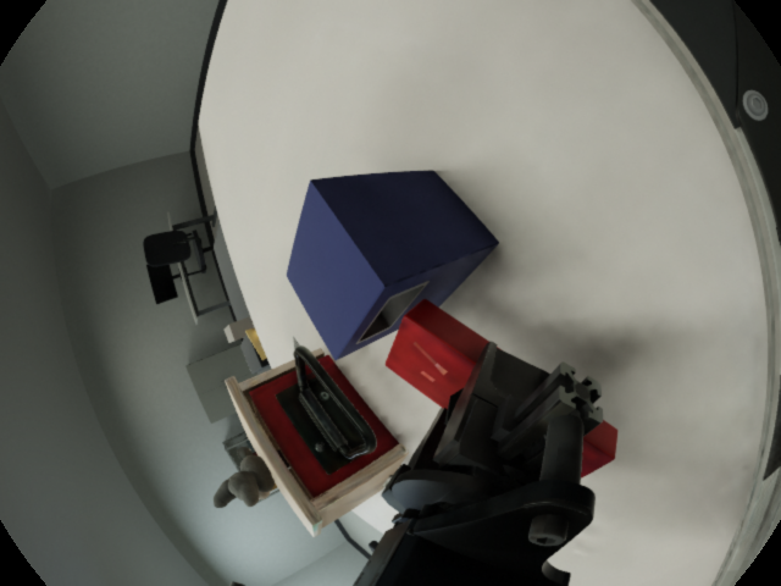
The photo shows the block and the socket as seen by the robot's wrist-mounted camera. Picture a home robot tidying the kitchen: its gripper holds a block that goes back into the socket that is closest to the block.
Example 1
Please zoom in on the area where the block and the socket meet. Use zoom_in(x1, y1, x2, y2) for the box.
zoom_in(310, 210, 500, 400)
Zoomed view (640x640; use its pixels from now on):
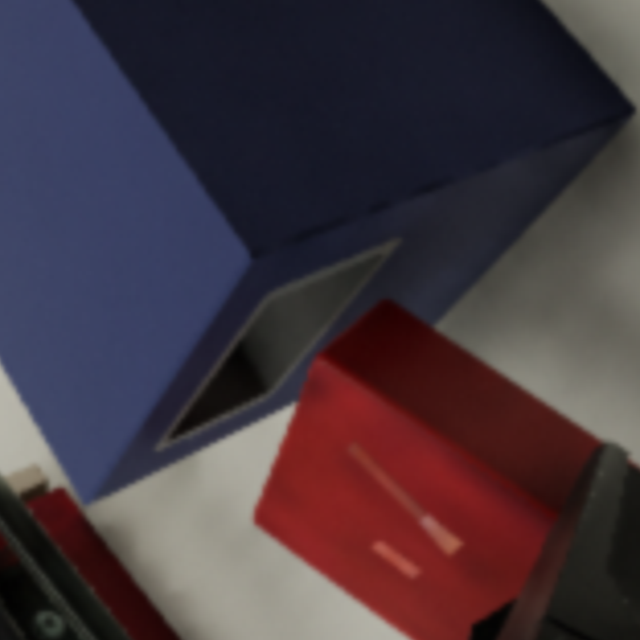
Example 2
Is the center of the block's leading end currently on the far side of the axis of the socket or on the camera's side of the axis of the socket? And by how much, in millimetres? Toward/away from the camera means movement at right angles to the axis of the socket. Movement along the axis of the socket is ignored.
2.6 mm to the far side
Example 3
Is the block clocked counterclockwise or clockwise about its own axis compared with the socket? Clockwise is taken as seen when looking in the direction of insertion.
Clockwise
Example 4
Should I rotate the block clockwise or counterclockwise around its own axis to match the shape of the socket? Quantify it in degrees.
4° counterclockwise
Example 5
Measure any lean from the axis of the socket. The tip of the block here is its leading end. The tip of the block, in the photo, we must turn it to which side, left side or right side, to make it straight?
right
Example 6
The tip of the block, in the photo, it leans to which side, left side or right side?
left
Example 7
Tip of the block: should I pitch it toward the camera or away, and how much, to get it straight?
Toward, 3°
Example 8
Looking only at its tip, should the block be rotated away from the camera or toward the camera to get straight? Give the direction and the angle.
Toward the camera, 3°
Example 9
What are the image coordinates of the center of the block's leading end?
[311, 410]
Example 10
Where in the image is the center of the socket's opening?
[268, 353]
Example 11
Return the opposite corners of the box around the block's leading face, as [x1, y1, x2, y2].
[242, 291, 386, 519]
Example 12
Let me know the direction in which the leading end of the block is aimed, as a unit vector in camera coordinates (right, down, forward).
[-0.78, -0.55, 0.31]
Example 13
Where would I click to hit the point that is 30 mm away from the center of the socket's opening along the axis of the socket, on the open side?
[421, 574]
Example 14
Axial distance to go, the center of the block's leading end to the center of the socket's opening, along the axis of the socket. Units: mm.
7.7 mm
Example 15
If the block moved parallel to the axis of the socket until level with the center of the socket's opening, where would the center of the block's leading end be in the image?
[274, 356]
